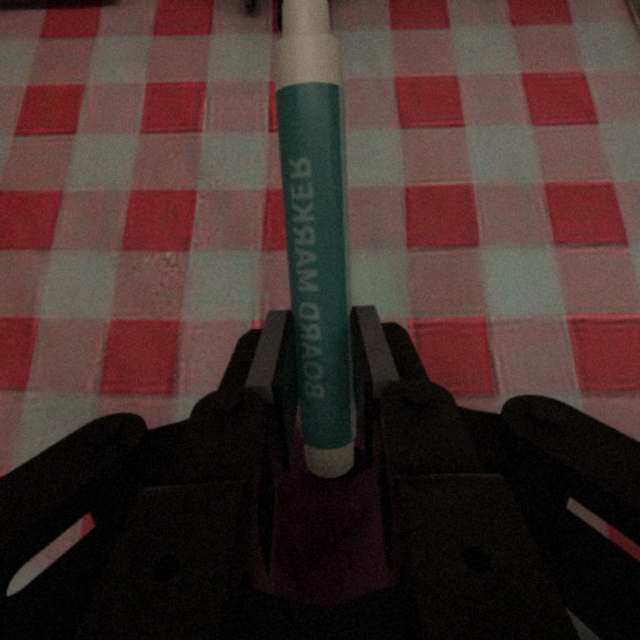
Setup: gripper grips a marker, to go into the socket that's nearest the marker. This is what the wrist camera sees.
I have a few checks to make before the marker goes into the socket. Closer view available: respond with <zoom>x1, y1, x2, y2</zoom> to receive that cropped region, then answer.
<zoom>140, 250, 480, 590</zoom>
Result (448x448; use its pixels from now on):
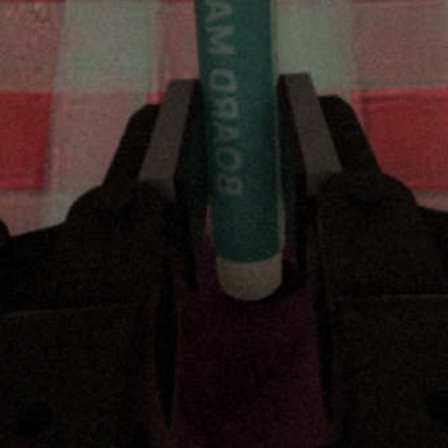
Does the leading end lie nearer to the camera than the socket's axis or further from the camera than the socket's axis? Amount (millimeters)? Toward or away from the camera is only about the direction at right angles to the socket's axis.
nearer, 4.9 mm
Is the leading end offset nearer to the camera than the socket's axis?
yes
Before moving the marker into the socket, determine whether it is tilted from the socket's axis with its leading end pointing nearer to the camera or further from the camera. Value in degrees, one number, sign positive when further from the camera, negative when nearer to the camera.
1
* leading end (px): (250, 282)
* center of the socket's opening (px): (262, 277)
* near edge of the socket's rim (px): (264, 302)
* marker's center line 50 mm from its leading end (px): (238, 58)
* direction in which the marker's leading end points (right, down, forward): [0.05, 0.97, 0.25]
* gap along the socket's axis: 2.0 mm
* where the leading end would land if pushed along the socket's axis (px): (250, 291)
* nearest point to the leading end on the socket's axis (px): (262, 269)
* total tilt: 1°
